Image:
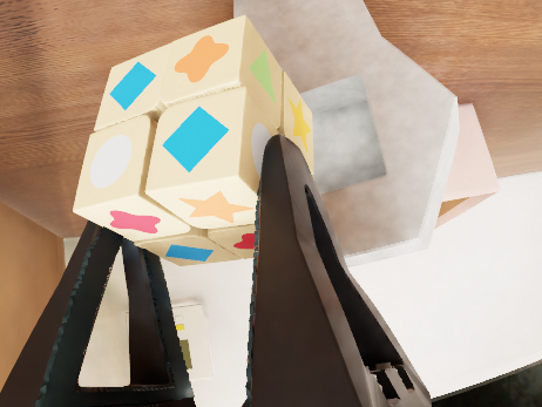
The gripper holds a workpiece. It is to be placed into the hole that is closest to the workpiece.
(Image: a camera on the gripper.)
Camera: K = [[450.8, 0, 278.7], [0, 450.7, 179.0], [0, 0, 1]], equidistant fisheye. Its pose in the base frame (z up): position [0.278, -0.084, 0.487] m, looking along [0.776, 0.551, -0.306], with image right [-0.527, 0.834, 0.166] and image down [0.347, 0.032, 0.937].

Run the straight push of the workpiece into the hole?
Not yet. Swing the workpiece's rear end 12.7° down in the image, pivoting on its leading end. Roll it 5.3° counterclockwise, as seen from its rear end. Shift the workpiece 0.0080 m right and 0.0367 m up in the image. Then slide it straight in.
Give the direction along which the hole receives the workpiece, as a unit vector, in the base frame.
[0.56, 0.83, 0.00]
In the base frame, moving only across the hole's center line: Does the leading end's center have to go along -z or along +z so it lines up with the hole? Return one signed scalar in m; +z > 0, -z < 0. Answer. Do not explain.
-0.0346
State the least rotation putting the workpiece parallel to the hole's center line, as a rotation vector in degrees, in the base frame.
[-11, 7, 1]
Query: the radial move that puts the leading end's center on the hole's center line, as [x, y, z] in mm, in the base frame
[-12.0, 8.1, -34.6]
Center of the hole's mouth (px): [321, 138]
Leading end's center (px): [246, 190]
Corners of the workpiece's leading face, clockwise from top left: [192, 143], [312, 113], [317, 250], [179, 267]
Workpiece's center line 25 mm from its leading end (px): [206, 155]
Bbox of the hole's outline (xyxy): [263, 73, 387, 205]
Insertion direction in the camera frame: [0.39, 0.22, 0.89]
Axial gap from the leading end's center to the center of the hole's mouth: 0.0602 m
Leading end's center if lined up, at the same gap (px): [268, 86]
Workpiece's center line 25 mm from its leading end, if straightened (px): [206, 172]
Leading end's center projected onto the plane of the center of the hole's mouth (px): [306, 216]
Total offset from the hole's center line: 0.0375 m
